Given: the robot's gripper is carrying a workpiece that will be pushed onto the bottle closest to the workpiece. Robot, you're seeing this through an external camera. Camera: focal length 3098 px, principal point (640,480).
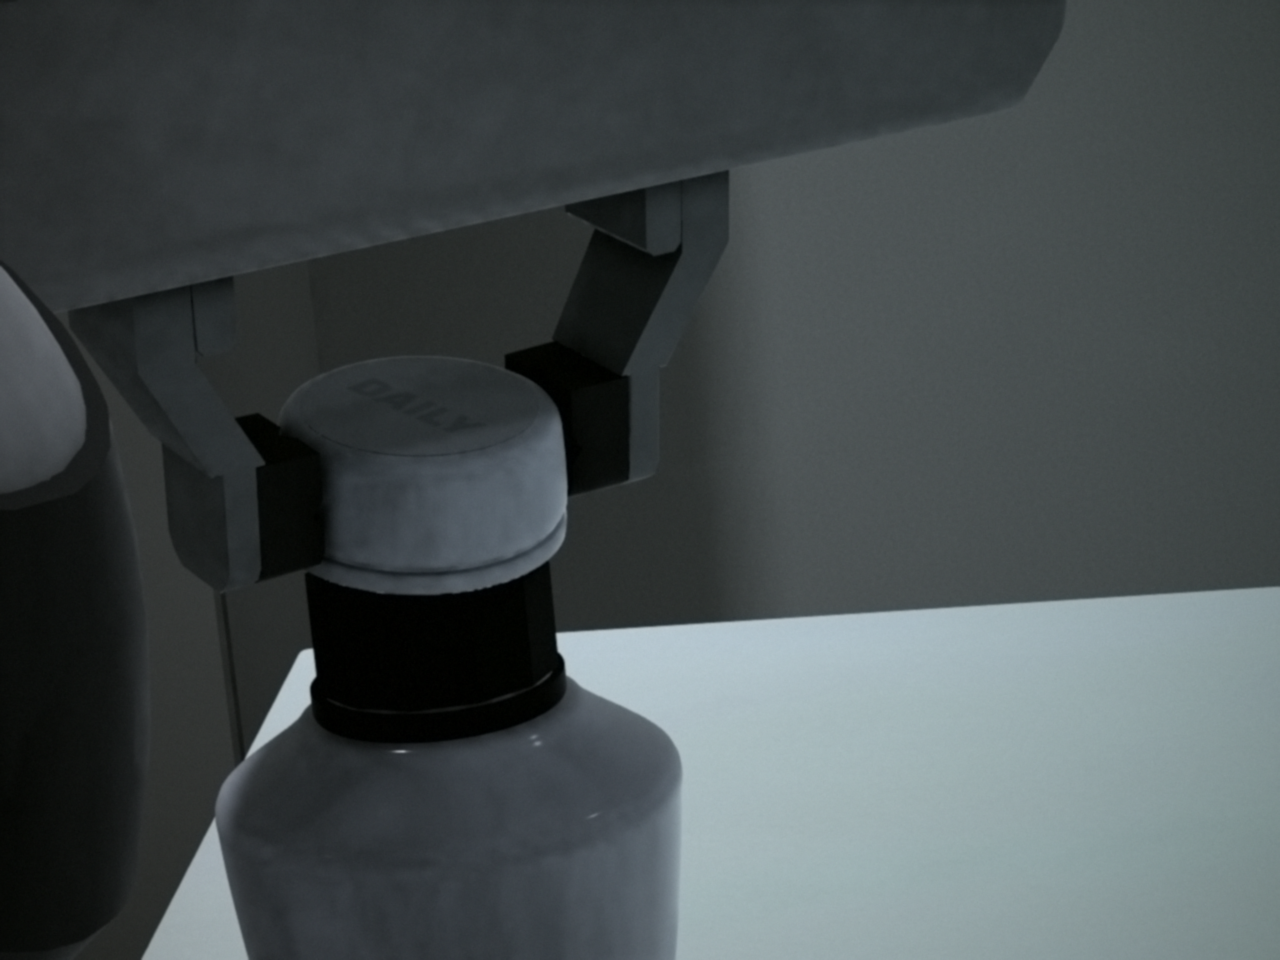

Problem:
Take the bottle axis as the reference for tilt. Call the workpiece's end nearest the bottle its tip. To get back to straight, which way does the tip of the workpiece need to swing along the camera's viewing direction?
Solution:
Toward the camera

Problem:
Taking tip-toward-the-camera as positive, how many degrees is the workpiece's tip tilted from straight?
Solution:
-12 degrees

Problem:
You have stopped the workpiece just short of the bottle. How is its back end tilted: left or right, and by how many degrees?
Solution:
Right, 5°

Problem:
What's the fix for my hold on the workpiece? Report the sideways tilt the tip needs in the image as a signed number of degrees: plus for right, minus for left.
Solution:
5°

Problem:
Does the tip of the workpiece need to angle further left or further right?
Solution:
Further right
